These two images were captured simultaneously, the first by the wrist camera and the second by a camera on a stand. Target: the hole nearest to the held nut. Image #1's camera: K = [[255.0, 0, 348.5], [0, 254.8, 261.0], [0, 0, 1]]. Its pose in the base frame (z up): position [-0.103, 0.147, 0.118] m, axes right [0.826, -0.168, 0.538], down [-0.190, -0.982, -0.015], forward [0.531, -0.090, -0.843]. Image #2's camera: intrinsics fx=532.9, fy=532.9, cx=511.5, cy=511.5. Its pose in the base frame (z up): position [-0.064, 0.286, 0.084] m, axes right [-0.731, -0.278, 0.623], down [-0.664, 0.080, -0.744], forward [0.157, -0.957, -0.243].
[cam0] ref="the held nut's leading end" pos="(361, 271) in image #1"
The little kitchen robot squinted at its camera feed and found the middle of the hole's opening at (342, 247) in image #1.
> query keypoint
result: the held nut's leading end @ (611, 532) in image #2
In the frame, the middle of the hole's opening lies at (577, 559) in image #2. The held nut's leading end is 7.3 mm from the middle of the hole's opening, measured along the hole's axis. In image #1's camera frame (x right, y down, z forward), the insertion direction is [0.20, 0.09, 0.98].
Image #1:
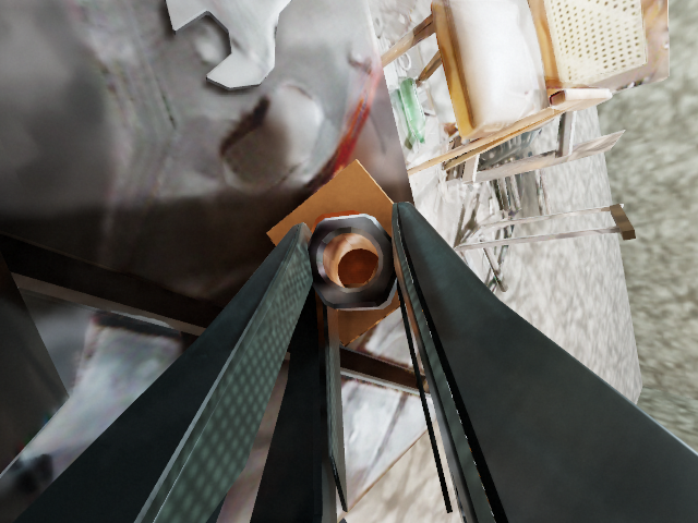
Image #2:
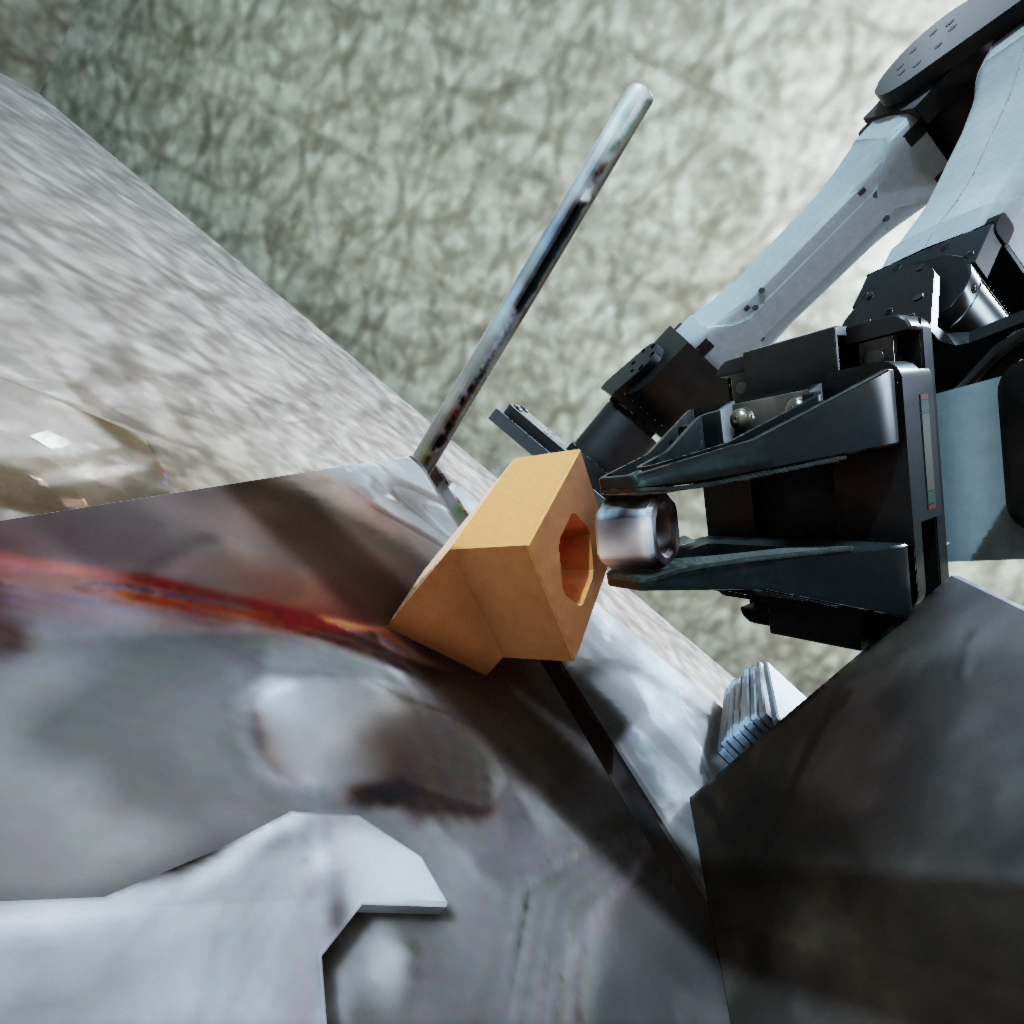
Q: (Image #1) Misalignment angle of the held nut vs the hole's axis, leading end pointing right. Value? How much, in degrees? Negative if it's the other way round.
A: 1
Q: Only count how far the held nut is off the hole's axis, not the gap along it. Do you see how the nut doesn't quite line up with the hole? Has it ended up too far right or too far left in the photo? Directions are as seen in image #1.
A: It's ended up too far right.
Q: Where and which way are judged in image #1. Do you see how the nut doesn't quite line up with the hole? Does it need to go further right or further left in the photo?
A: It needs to go further left.
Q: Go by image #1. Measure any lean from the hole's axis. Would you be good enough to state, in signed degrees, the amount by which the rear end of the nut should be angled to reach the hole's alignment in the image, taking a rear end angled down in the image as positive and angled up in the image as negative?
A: +7°
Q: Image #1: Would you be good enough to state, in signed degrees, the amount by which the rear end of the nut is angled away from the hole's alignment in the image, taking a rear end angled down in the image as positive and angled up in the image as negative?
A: -7°
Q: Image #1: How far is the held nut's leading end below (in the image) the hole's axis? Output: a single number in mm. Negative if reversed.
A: 8.0
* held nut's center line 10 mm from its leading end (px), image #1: (354, 264)
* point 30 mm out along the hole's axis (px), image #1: (308, 224)
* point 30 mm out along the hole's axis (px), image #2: (692, 554)
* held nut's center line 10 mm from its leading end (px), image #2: (645, 530)
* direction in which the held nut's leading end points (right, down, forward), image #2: [-0.80, 0.07, 0.59]
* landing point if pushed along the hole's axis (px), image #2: (586, 533)
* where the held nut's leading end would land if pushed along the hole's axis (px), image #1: (364, 273)
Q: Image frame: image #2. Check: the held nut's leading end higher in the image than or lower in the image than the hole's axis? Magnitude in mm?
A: 6.9 mm higher
